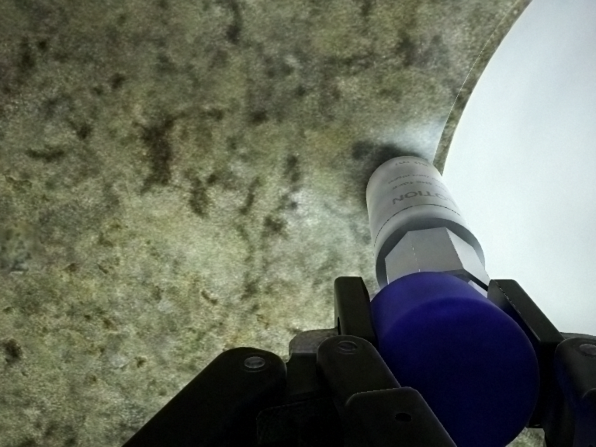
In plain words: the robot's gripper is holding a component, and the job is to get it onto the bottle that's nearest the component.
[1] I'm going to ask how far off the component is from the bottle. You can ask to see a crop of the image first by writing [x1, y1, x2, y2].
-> [290, 147, 590, 447]
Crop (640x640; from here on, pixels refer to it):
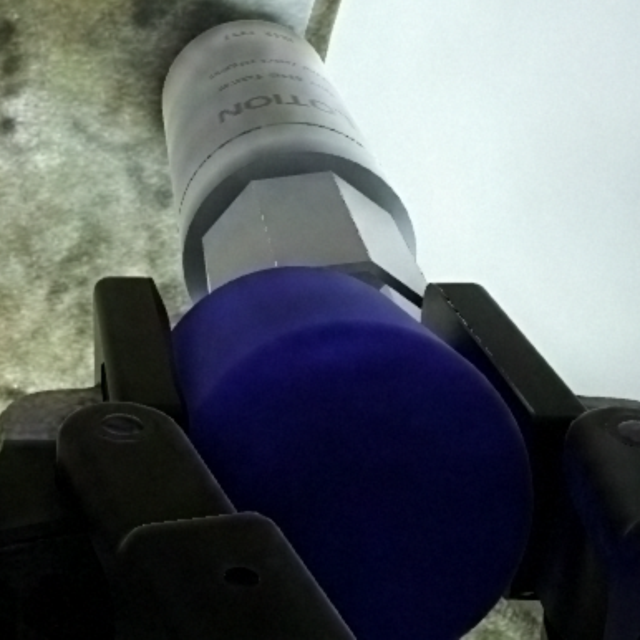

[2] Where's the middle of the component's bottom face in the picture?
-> (293, 412)

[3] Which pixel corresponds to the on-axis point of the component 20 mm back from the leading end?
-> (330, 465)

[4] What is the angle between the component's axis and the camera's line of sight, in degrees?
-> 19

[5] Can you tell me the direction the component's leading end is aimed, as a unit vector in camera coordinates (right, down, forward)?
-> [0.01, -0.10, 1.00]

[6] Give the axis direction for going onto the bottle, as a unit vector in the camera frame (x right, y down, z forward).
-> [0.06, -0.34, 0.94]

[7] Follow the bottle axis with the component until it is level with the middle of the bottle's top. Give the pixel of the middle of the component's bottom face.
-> (281, 365)

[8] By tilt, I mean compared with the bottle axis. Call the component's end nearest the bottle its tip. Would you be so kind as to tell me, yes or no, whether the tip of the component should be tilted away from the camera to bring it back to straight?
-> No

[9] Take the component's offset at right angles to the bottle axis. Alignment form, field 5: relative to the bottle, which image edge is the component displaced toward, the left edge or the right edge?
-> Left edge

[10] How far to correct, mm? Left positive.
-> -6.4 mm

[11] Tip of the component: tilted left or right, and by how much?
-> Left by 7°

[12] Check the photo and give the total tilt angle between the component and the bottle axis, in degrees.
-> 15
